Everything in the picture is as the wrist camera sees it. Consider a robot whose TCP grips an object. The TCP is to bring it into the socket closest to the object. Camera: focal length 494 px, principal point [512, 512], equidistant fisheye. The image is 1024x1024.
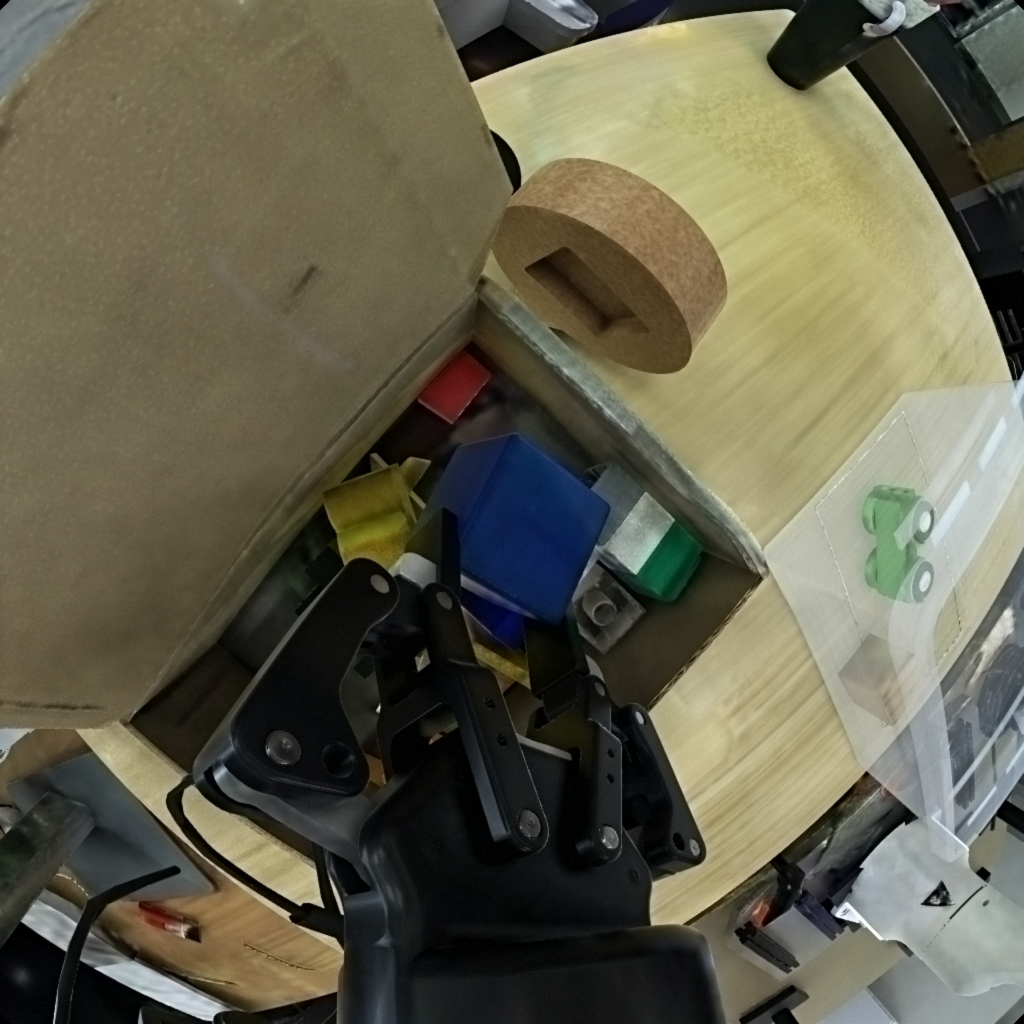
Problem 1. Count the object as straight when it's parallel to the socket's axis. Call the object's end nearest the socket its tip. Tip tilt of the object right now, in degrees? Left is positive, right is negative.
+8°

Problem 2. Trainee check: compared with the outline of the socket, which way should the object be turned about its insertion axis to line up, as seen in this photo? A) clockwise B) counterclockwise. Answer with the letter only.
B

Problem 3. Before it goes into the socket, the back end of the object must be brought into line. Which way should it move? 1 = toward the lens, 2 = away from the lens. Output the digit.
2

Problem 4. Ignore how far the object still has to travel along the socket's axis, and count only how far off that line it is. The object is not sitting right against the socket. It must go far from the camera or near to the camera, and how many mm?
Far from the camera, by 13.2 mm.

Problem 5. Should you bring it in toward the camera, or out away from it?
Out away from it

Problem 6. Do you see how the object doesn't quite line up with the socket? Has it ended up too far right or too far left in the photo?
It's ended up too far right.

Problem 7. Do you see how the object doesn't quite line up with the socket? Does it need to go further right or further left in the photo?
It needs to go further left.

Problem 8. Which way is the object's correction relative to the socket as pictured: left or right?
Left
